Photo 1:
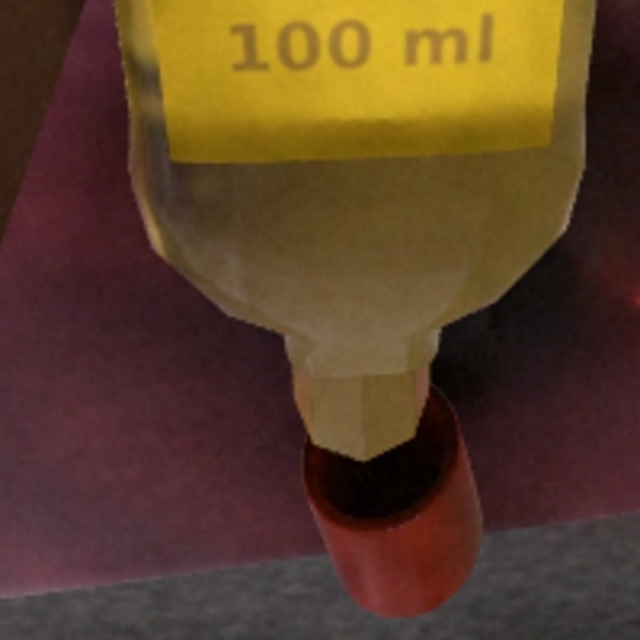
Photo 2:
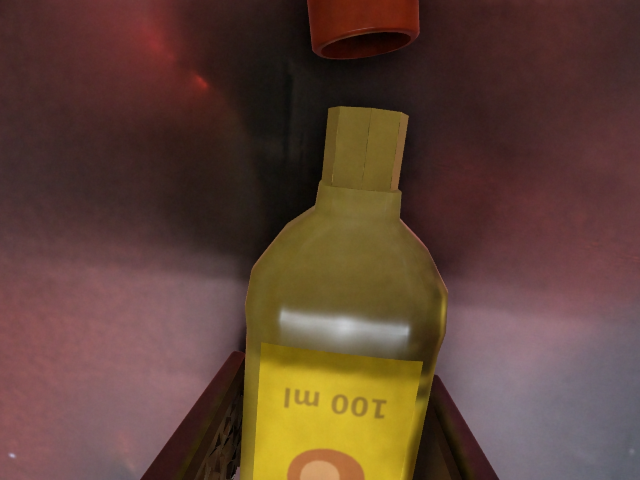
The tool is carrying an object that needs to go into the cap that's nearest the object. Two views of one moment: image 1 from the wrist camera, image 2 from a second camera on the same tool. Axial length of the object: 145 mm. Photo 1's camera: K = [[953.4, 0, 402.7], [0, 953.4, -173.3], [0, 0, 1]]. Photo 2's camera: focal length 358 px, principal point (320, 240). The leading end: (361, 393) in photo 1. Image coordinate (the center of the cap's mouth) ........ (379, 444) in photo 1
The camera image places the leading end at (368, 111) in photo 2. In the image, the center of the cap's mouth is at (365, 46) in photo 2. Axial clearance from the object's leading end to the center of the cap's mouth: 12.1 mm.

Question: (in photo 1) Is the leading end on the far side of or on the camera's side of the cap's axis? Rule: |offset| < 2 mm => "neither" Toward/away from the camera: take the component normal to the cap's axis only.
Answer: neither
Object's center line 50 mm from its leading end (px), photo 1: (358, 49)
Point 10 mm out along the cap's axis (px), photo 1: (362, 392)
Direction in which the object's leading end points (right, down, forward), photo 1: [-0.01, 0.91, 0.42]
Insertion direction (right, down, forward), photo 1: [0.19, 0.89, 0.41]
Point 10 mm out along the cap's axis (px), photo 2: (368, 101)
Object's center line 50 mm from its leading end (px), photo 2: (340, 336)
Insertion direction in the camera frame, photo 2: [-0.11, -0.96, -0.26]
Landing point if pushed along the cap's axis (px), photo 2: (363, 44)
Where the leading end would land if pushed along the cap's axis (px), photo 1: (382, 456)

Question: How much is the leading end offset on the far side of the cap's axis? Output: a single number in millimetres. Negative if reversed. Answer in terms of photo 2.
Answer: -1.5

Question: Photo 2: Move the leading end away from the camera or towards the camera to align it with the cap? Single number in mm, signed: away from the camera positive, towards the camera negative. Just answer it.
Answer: 1.5
